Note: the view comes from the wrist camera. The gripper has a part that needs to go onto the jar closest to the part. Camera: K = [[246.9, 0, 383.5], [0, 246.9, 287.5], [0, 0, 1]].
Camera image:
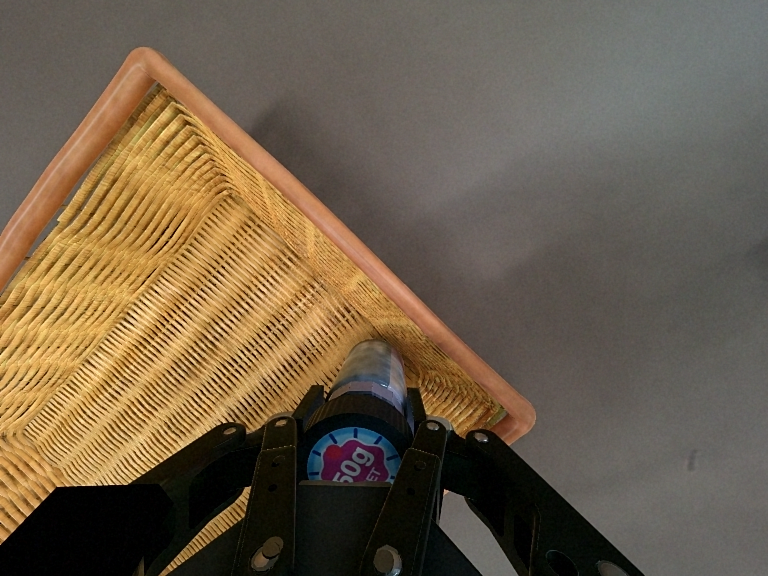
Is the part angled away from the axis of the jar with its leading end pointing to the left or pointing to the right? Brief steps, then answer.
Leading end at (358, 445)
10 mm back along its center line: (355, 463)
If it were straight, that would be at (354, 463)
The difference has a component of 0.8 px to the right
At about 2.36 px/mm, that's 0.8 / 2.36 = 0.3 mm
Its back end leans asin(0.3 / 10) = 2° that way, so its leading end points to the left
=> left
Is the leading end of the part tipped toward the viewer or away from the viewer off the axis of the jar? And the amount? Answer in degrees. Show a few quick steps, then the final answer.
If it were straight, the part would be seen about 40° from end-on
It's seen about 41° from end-on
Its back end leans 41 - 40 = 1° away from the viewer, so its leading end points toward the viewer
=> 1 degree toward
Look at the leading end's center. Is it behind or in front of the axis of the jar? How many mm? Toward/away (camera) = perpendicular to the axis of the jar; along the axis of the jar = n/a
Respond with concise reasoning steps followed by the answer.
Leading end at (358, 445), jar at (361, 431)
Gap along the axis ≈ 12.2 mm
Pushed straight on, it lands at (362, 427)
Its miss has a component of 4.4 px toward the viewer
Scale that way ≈ 1.78 px/mm
Offset = 4.4 / 1.78 = 2.5 mm
=> 2.5 mm in front
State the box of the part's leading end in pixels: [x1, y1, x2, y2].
[303, 393, 413, 493]
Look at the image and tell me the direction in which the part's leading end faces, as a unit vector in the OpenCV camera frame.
[0.02, -0.14, 0.99]
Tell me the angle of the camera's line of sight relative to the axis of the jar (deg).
38
